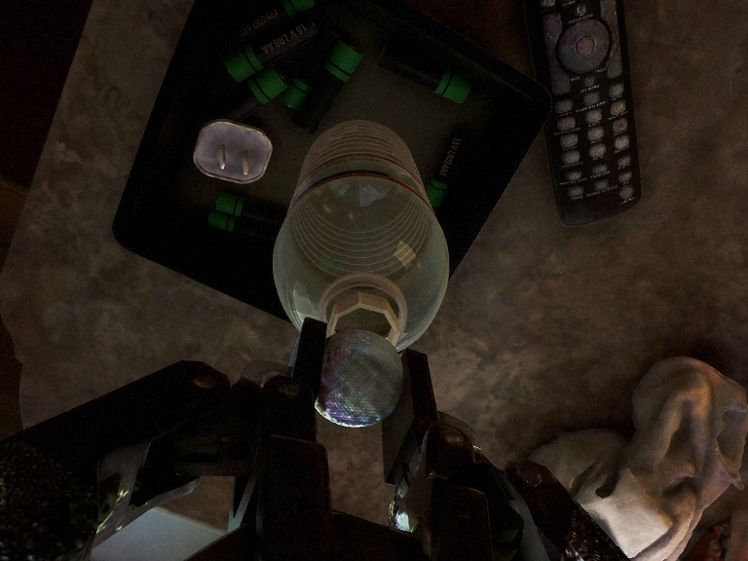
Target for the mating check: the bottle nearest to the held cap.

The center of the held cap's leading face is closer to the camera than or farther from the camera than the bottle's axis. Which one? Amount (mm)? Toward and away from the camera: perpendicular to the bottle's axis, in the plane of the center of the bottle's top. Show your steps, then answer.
Leading end at [356, 369], bottle at [363, 336]
Gap along the axis ≈ 5.1 mm
Pushed straight on, it lands at [356, 360]
Its miss has a component of 24.1 px farther from the camera
Scale that way ≈ 2.94 px/mm
Offset = 24.1 / 2.94 = 8.2 mm
Answer: Farther, 8.2 mm
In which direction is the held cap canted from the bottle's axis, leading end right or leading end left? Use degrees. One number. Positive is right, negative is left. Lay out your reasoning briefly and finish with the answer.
Leading end at [356, 369]
10 mm back along its center line: [355, 389]
If it were straight, that would be at [356, 389]
The difference has a component of 0.7 px left
At about 3.64 px/mm, that's 0.7 / 3.64 = 0.2 mm
Its tail end leans asin(0.2 / 10) = 1° that way, so its leading end points right
Answer: 1
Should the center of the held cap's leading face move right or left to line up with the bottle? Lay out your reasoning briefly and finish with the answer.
Leading end at [356, 369], bottle at [363, 336]
Gap along the axis ≈ 5.1 mm
Pushed straight on, it lands at [356, 360]
Its miss has a component of 7.4 px left
Scale that way ≈ 3.39 px/mm
Offset = 7.4 / 3.39 = 2.2 mm
Answer: Right
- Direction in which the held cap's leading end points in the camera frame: [-0.01, -0.42, 0.91]
